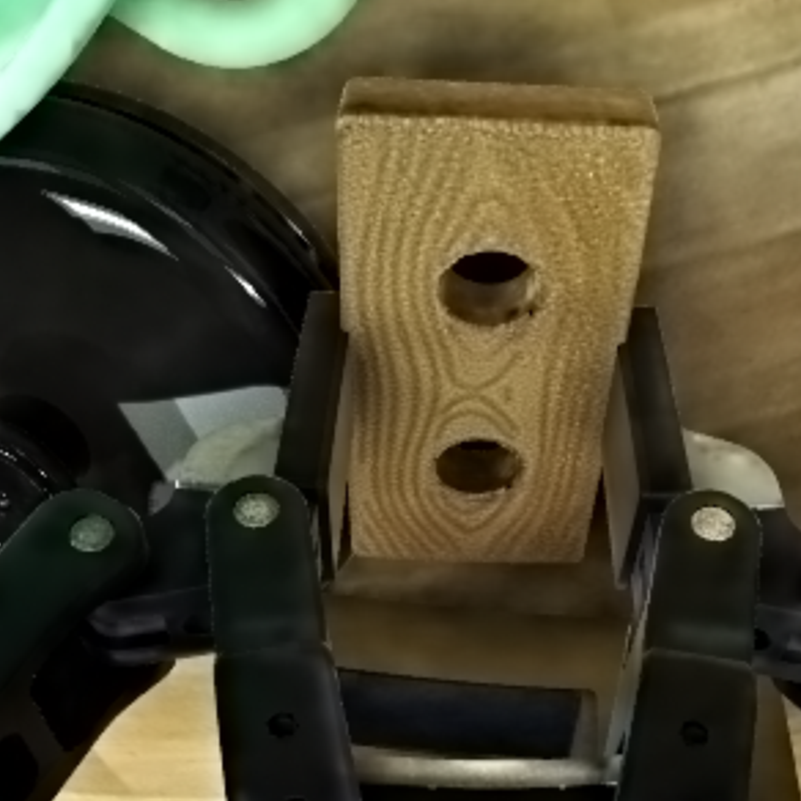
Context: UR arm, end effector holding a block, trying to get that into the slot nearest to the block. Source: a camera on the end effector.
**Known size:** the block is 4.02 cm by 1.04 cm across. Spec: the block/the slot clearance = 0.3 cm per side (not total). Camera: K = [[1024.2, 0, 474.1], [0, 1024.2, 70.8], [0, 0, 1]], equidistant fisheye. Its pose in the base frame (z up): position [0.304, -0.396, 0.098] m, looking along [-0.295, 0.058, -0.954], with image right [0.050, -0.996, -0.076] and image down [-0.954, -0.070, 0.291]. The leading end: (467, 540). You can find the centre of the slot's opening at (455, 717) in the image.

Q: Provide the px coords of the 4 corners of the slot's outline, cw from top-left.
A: (337, 670), (582, 693), (581, 760), (321, 736)

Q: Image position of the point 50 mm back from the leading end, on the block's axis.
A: (483, 335)

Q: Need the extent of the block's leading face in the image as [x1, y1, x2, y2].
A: [351, 513, 581, 565]

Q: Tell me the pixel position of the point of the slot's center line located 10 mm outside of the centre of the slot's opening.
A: (457, 685)

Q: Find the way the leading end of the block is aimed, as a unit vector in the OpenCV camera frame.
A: [-0.05, 0.89, 0.45]

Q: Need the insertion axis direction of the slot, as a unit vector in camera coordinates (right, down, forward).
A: [-0.05, 0.95, 0.29]

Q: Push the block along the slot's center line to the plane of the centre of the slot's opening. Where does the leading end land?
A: (460, 648)

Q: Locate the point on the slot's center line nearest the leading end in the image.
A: (462, 611)

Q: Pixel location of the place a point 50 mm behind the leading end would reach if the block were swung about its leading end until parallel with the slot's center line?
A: (482, 302)

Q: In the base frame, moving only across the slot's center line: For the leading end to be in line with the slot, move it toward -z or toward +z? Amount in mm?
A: +z, 17.5 mm

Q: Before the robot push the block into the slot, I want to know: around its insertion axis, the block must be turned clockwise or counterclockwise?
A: Clockwise

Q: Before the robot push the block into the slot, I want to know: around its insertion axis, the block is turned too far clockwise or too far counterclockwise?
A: Too far counterclockwise

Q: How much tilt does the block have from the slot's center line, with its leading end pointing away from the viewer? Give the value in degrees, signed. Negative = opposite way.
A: 10

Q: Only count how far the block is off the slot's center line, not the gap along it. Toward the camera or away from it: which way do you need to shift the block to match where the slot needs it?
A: Toward

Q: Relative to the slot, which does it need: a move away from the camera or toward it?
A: toward

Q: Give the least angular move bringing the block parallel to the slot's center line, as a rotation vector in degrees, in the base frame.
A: [0, 10, 1]

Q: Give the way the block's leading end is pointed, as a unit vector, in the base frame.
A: [-0.99, 0.01, -0.17]

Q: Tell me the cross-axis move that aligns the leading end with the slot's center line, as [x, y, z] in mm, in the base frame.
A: [0.0, -0.6, 17.5]
